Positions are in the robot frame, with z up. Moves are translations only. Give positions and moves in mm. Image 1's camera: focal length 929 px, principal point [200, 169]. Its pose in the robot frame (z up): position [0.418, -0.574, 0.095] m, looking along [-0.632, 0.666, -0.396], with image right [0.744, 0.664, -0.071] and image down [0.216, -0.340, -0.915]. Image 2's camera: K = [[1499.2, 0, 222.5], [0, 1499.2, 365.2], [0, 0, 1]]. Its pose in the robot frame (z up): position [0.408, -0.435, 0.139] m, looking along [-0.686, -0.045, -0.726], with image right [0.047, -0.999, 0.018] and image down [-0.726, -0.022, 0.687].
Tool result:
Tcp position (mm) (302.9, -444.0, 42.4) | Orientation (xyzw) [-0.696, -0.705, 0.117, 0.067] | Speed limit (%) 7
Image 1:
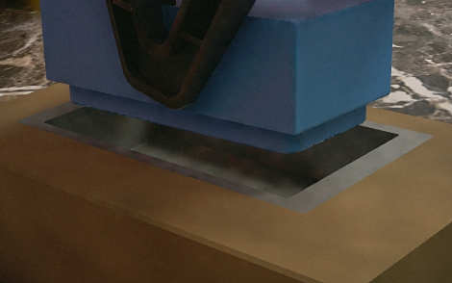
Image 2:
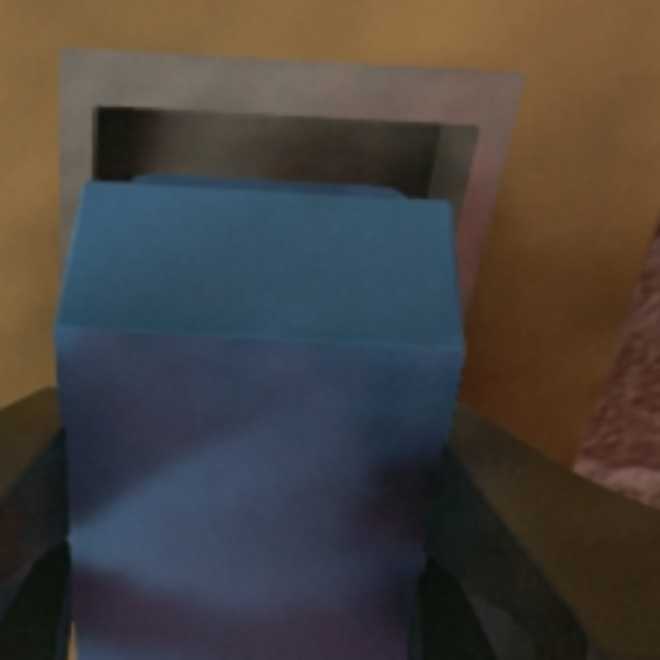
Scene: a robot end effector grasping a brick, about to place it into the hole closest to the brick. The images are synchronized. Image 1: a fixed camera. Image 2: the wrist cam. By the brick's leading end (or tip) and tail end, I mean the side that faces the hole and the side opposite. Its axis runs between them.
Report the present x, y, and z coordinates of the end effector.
(302.9, -444.0, 42.4)
